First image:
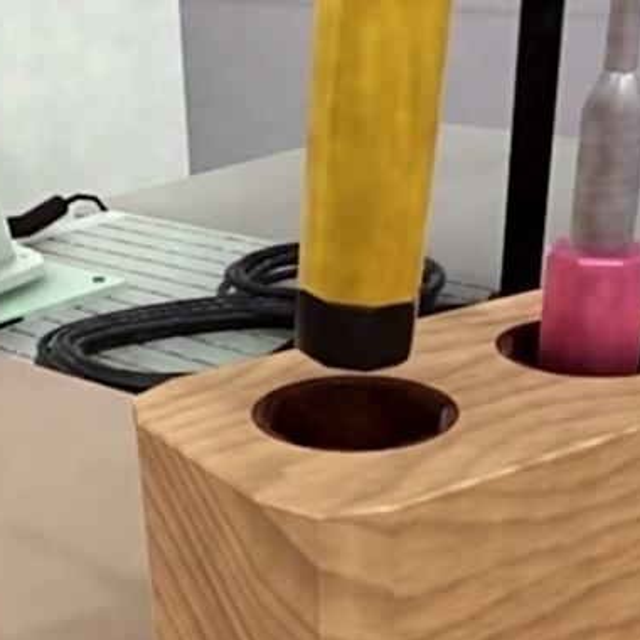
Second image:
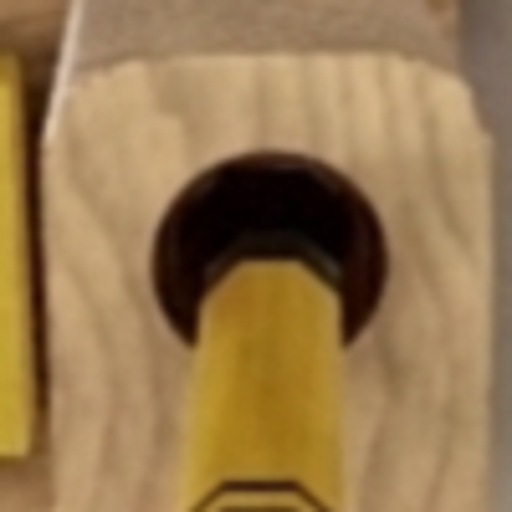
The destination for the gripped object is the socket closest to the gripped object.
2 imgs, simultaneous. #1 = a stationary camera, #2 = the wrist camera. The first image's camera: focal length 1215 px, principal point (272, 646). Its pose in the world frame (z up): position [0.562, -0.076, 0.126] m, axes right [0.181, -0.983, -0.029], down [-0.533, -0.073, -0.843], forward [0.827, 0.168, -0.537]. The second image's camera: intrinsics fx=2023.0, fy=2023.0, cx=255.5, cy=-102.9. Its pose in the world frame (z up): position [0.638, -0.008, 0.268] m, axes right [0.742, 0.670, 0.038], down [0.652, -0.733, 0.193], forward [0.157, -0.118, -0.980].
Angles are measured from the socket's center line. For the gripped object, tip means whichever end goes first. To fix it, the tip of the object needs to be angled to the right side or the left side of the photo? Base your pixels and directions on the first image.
It needs to be angled to the right side.

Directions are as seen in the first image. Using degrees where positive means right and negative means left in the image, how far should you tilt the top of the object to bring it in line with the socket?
-5°
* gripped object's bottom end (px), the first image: (353, 353)
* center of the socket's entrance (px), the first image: (354, 411)
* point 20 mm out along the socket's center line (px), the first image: (356, 236)
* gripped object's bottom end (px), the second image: (273, 288)
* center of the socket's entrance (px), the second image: (269, 264)
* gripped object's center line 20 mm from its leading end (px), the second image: (268, 384)
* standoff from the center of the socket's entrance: 7.0 mm
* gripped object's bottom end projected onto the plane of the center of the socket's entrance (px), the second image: (269, 262)
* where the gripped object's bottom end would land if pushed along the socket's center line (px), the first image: (353, 411)
